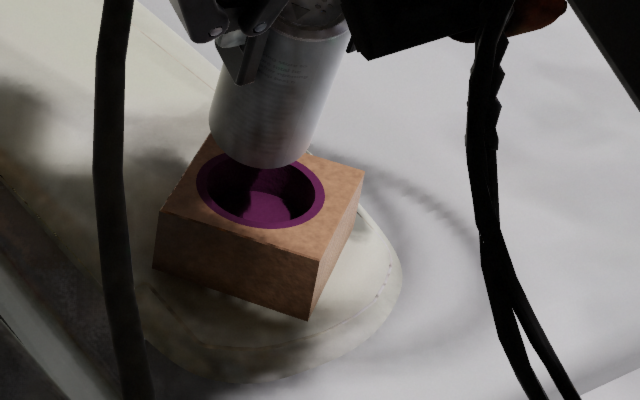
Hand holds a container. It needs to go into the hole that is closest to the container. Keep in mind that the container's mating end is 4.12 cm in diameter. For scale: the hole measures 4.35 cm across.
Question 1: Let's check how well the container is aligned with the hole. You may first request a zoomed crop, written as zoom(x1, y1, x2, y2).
zoom(110, 0, 440, 330)
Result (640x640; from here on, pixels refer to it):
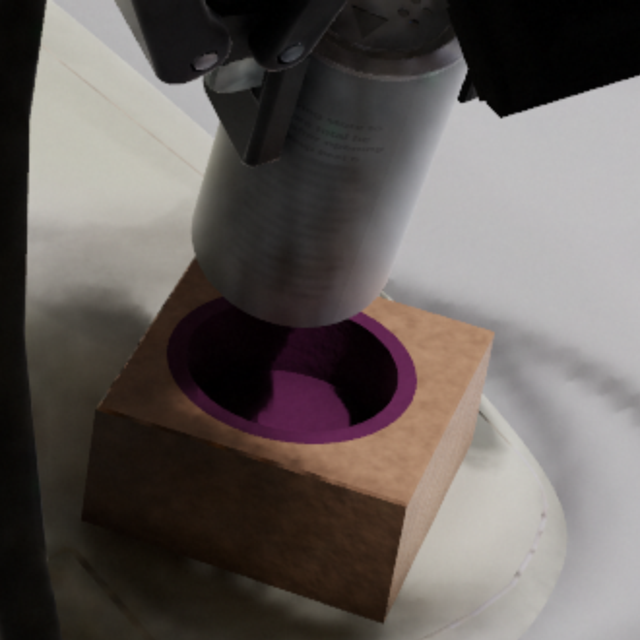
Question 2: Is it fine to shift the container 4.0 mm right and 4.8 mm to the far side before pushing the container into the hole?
No. That move goes the wrong way. Swing the container's upper end 5° left and 21° to the far side, pivoting on its lower end. Move the container 4.0 mm right and 4.8 mm to the near side. Then push it straight in.
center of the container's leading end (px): [293, 240]
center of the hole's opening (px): [292, 365]
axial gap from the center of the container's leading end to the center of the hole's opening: 27.1 mm
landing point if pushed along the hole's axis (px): [275, 348]
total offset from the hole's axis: 6.3 mm
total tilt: 22°
